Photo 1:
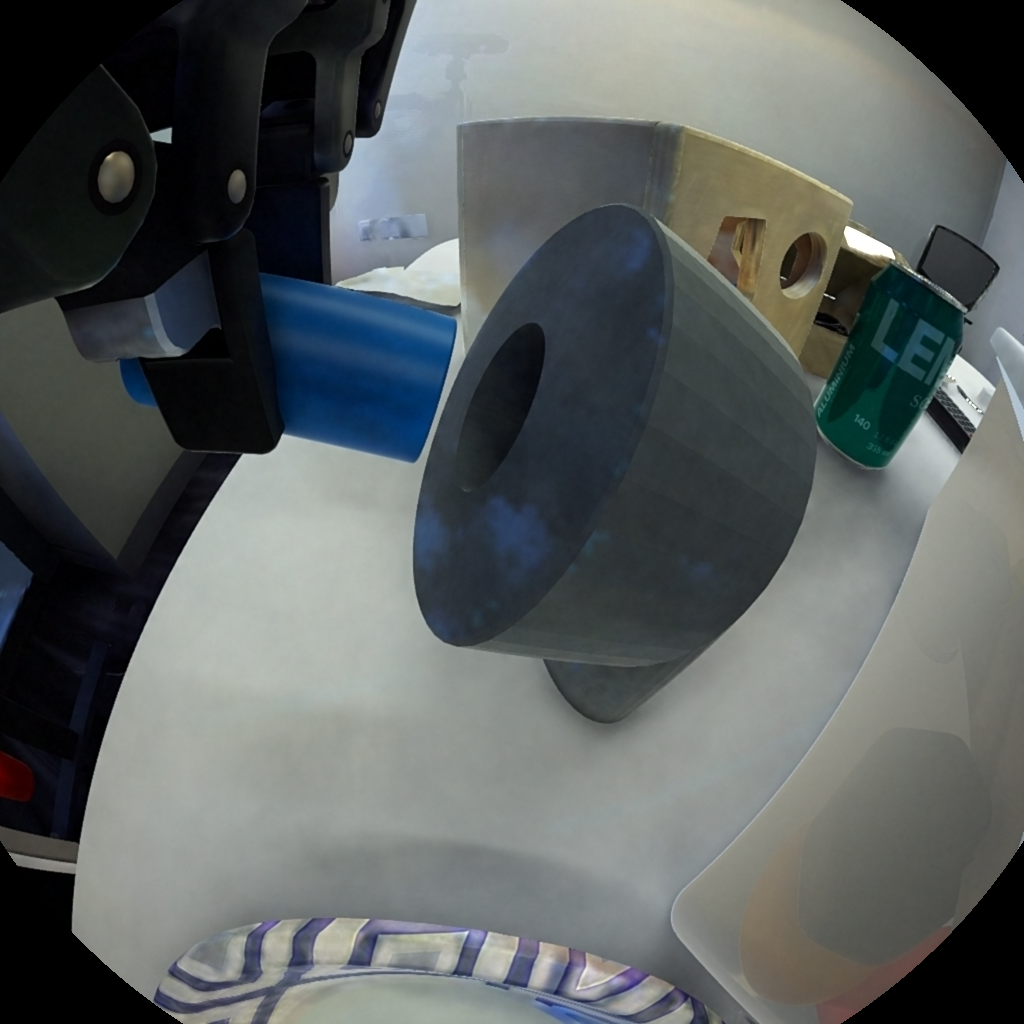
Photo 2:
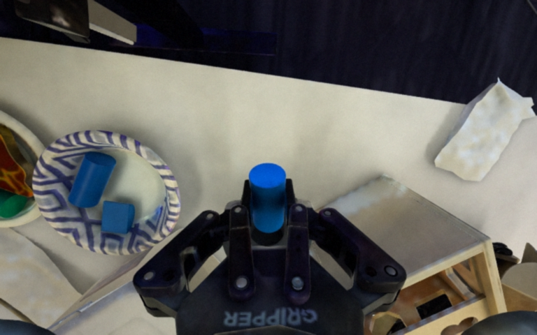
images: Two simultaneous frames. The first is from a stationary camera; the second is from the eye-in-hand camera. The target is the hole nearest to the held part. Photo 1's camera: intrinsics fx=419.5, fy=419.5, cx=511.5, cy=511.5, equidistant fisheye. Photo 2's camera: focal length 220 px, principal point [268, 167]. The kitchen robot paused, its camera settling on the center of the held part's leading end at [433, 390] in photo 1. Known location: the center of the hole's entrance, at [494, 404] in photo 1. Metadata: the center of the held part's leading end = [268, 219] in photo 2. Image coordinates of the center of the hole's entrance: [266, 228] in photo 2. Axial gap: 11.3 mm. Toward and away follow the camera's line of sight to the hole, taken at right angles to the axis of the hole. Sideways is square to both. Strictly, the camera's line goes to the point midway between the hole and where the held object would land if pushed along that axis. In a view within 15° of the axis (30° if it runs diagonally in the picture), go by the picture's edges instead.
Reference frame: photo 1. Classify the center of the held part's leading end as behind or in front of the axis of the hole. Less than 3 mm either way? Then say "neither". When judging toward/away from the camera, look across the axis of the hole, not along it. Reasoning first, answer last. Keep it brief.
Photo 1: leading end at [433, 390], hole at [494, 404]
Photo 2: leading end at [268, 219], hole at [266, 228]
Let g be the gap along the axis, d the offset away from photo 1's camera, and s the offset downward in photo 1
s ≈ 1.9 mm
In photo 1 it looks 11.9 mm out along the axis: 0.95 g + 0.3 d = 11.9
In photo 2 it looks 1.9 mm across the axis (right is positive): 0.8 d - 0.59 s = 1.9
Solving: g = 11.3 mm, d = 3.8 mm
Final answer: Behind

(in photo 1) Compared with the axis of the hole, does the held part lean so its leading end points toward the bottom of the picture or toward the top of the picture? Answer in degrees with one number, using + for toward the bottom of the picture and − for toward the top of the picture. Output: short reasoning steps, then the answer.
Leading end at [433, 390]
30 mm back along its center line: [285, 355]
If it were straight, that would be at [288, 339]
The difference has a component of 16.6 px toward the bottom of the picture
At about 5.36 px/mm, that's 16.6 / 5.36 = 3.1 mm
Its tail end leans asin(3.1 / 30) = 6° that way, so its leading end points toward the top of the picture
Final answer: -6

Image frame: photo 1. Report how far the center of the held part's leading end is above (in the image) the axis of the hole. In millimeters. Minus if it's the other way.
-1.9

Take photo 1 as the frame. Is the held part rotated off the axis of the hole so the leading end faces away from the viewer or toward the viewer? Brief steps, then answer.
Leading end at [433, 390]
30 mm back along its center line: [285, 355]
If it were straight, that would be at [288, 339]
The difference has a component of 1.9 px away from the viewer
At about 1.0 px/mm, that's 1.9 / 1.0 = 1.9 mm
Its tail end leans asin(1.9 / 30) = 4° that way, so its leading end points toward the viewer
Final answer: Toward
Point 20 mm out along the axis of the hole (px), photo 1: [396, 365]
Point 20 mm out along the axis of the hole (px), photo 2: [266, 218]
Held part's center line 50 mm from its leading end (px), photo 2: [267, 183]
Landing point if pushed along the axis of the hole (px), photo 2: [268, 225]
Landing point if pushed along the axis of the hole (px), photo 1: [485, 411]

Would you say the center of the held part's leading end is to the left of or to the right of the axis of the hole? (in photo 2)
Right
